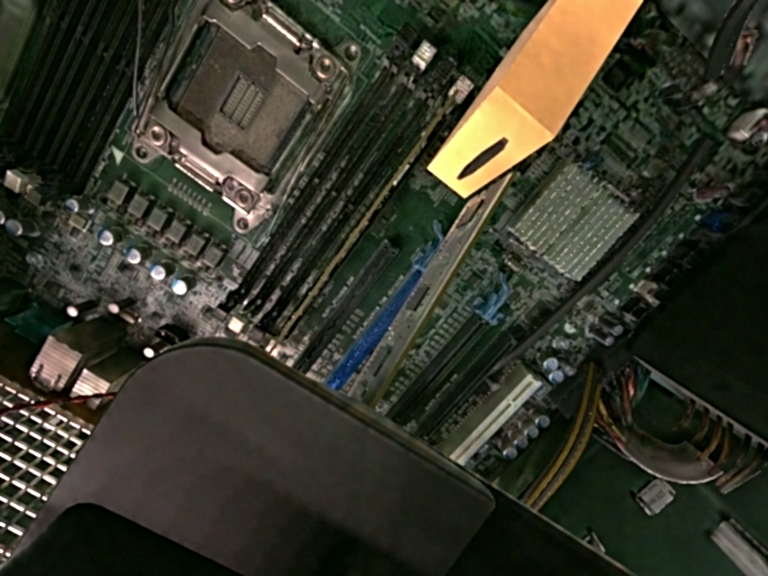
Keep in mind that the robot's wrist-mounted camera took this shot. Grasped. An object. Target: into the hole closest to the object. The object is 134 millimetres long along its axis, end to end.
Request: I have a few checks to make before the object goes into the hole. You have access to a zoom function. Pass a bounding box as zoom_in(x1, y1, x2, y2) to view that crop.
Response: zoom_in(290, 70, 670, 450)
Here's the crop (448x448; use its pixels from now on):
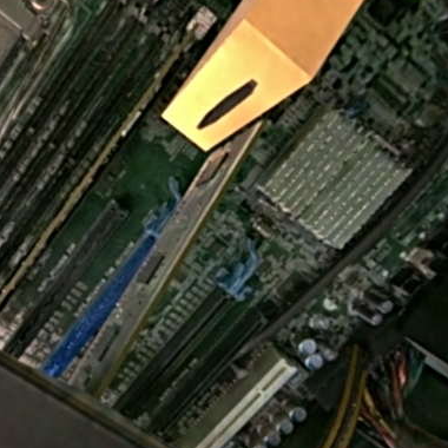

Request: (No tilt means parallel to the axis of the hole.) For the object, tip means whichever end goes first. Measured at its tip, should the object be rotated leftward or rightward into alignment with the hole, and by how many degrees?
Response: Rightward, 2°

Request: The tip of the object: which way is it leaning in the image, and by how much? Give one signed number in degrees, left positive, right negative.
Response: 2°

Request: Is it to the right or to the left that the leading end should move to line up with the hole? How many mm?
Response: left, 8.6 mm

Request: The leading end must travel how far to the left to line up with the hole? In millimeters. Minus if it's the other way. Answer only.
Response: 8.6

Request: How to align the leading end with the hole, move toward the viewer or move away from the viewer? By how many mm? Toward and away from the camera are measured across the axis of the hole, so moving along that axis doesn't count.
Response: toward, 2.3 mm

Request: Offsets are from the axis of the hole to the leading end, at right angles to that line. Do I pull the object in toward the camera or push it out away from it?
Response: Pull it in toward the camera, 2.3 mm.
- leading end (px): x=235, y=140
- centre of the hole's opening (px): x=222, y=108
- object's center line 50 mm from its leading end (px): x=149, y=279
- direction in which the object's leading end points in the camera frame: [0.53, -0.83, 0.15]
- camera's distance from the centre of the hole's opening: 13.1 cm
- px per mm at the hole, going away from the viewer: 2.0
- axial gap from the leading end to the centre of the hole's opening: 4.8 mm
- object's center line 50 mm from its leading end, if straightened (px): x=145, y=276
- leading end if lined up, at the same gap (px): x=213, y=121
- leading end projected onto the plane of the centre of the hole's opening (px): x=243, y=127
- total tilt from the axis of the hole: 2 degrees
